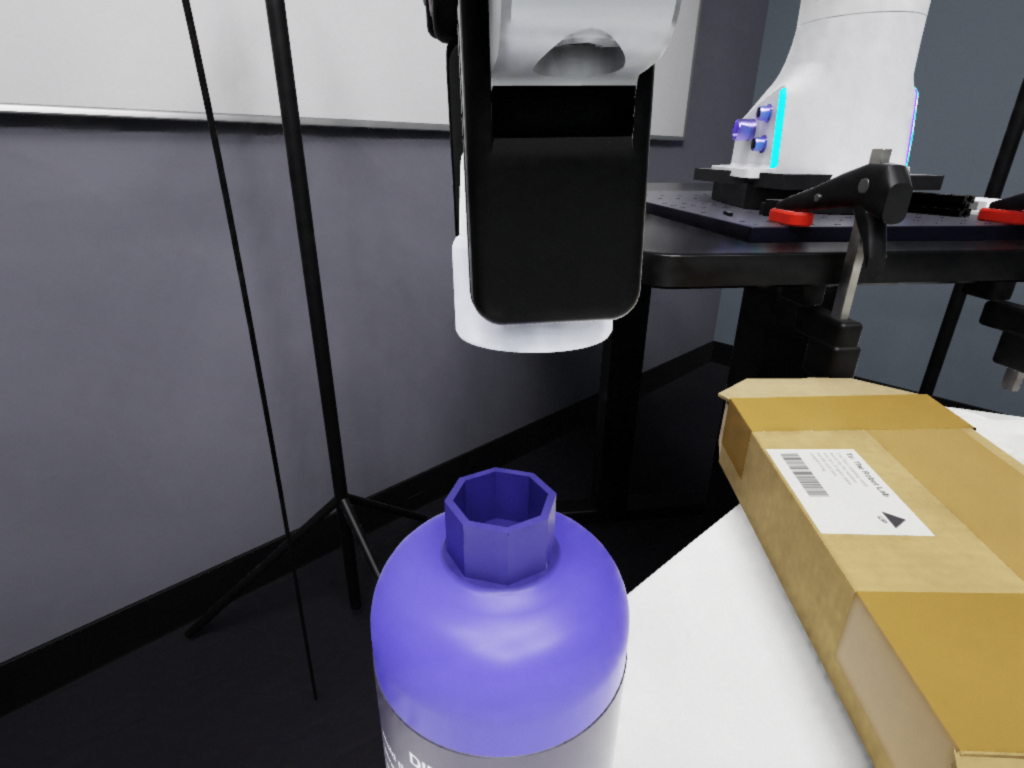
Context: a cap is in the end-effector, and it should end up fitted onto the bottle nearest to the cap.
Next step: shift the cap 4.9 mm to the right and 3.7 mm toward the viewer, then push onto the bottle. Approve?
Not yet. That move goes the wrong way. Tilt the cap's top 3° toward the viewer, pivoting on its leading end. Shift the cap 4.9 mm to the left and 3.7 mm toward the viewer. Then guide it straight on.
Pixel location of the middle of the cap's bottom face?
[533, 330]
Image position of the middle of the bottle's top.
[501, 496]
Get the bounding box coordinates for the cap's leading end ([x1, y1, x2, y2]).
[456, 312, 611, 353]
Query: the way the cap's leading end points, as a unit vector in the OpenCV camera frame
[0.01, 0.94, 0.35]
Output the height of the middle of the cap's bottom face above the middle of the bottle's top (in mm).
29.6
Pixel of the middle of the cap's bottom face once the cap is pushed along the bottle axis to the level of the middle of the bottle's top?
[529, 485]
